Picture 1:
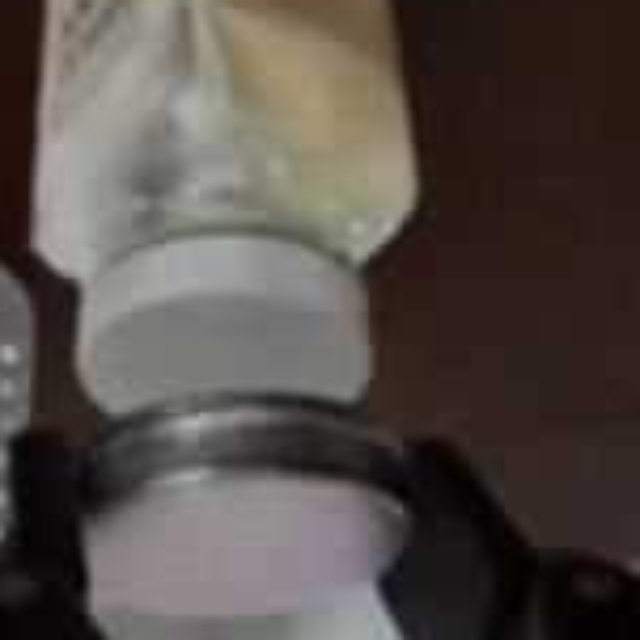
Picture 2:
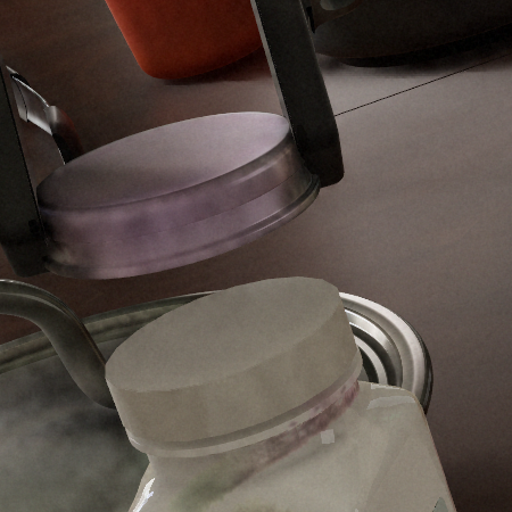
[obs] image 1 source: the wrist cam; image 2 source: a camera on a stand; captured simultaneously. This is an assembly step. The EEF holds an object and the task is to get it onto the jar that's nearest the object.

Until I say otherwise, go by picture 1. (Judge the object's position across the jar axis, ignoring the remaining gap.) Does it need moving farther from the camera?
Yes.

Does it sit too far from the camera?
No.

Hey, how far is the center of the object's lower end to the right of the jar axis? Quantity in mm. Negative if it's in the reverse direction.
0.5

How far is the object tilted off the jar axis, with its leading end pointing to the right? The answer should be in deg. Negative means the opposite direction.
-3

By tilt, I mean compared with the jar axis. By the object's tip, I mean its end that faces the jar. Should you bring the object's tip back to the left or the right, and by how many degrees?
The right, 3°
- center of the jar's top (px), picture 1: (225, 373)
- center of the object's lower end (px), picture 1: (230, 477)
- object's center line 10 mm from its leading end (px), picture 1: (235, 552)
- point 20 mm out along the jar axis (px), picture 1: (226, 511)
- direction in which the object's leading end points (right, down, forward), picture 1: [0.03, -0.85, 0.52]
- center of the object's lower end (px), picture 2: (181, 223)
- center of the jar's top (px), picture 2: (221, 332)
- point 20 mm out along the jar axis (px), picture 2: (179, 215)
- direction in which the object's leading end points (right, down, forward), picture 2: [0.27, 0.91, 0.32]
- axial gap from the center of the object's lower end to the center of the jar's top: 17.4 mm
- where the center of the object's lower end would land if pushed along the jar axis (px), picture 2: (217, 323)
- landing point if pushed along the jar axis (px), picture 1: (229, 356)

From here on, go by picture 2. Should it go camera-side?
Yes.
